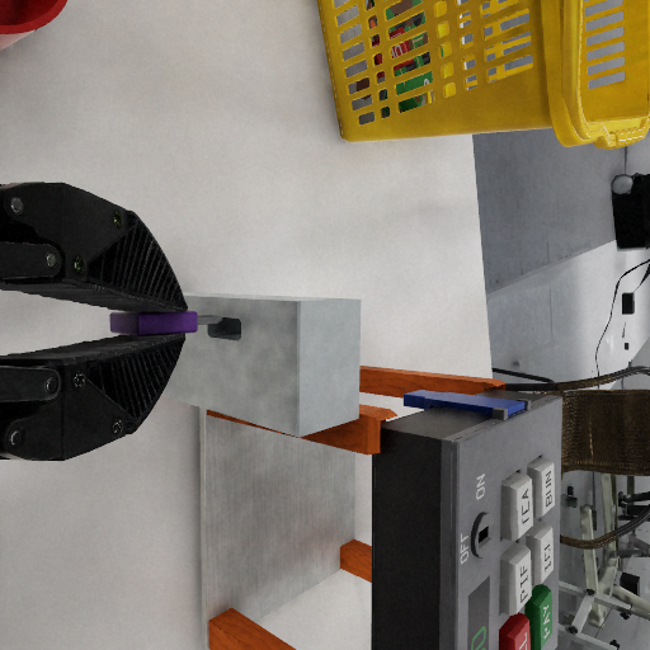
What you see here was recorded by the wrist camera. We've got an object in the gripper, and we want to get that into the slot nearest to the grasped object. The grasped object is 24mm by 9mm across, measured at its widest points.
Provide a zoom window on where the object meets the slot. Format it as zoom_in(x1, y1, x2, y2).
zoom_in(70, 230, 260, 420)
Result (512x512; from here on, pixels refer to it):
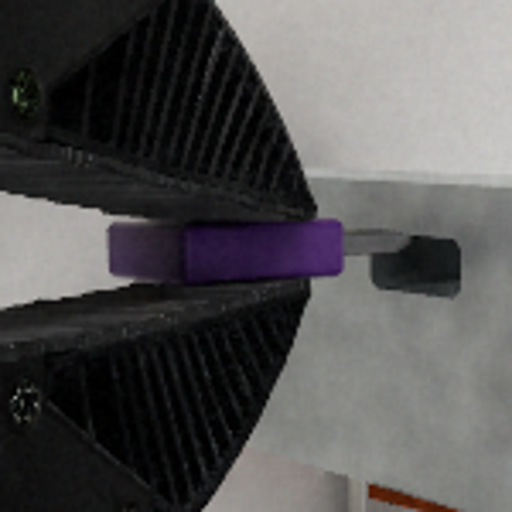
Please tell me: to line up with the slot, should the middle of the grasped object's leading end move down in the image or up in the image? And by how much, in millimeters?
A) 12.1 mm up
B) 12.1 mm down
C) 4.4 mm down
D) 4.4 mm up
C
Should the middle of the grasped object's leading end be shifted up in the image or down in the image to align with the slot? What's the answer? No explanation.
down
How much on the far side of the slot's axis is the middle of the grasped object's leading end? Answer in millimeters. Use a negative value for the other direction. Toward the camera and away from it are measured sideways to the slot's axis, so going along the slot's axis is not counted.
2.7
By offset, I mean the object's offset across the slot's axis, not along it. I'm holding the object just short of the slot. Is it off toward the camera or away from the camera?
It's off away from the camera.
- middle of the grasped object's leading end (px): (398, 239)
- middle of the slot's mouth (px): (413, 264)
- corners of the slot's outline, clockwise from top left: (370, 231), (460, 239), (460, 300), (370, 287)
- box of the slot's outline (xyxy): [370, 231, 460, 300]
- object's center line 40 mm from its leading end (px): (173, 251)
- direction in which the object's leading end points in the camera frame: [0.67, -0.05, 0.74]
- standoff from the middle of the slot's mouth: 0.7 mm
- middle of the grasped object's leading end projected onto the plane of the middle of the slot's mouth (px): (402, 239)
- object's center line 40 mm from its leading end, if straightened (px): (173, 251)
